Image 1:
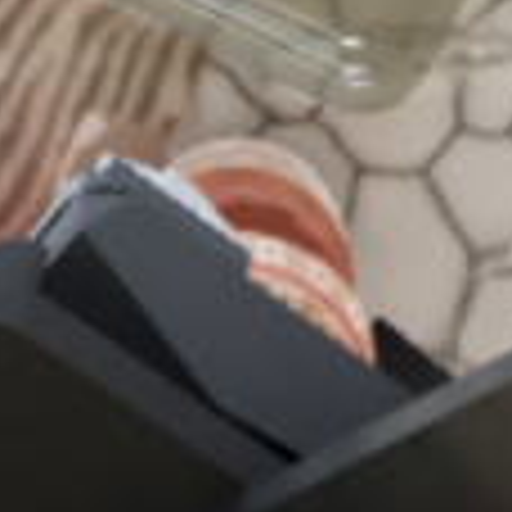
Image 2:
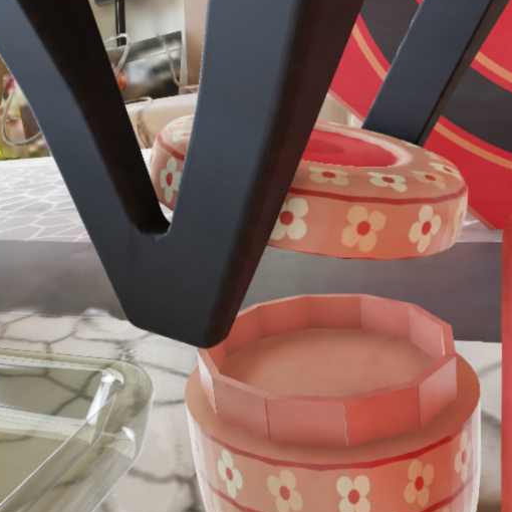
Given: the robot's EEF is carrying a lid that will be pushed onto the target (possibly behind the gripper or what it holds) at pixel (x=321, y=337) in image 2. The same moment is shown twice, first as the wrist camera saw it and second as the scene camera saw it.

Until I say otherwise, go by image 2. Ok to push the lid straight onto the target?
No. Swing the lid's tail end 15 deg to the left and 4 deg away from the viewer, pivoting on its leading end. Shift the lid 2 mm to the right. Then push it straight on.
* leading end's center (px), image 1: (236,346)
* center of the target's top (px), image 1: (235,297)
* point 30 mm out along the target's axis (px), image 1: (231,377)
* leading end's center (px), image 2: (298,198)
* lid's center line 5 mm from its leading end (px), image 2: (305,165)
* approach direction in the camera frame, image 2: [0.13, 0.95, 0.27]
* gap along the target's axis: 23 mm
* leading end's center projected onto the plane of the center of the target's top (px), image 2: (310,337)
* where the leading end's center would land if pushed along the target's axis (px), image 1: (238,289)
